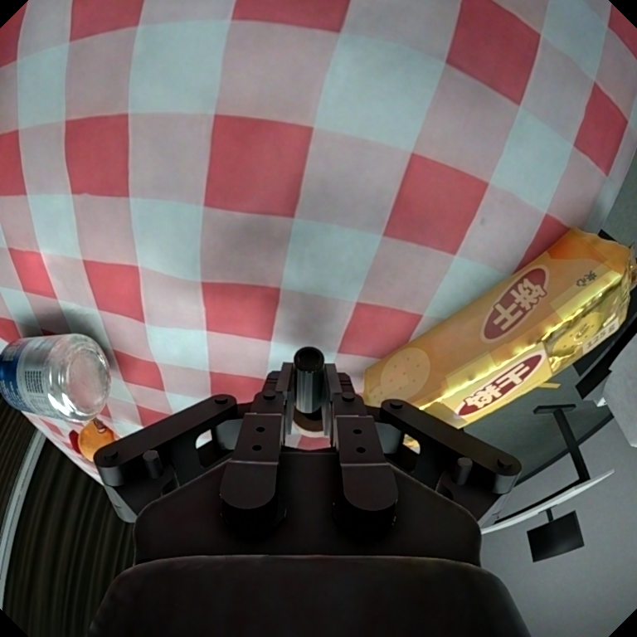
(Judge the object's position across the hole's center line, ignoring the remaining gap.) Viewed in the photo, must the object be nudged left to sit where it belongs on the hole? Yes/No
No

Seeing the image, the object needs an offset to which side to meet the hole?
The right

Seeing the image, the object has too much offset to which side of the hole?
The left

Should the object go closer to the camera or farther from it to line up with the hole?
Farther

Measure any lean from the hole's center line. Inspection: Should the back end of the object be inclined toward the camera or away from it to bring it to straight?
The back end should be inclined 8° toward the camera.
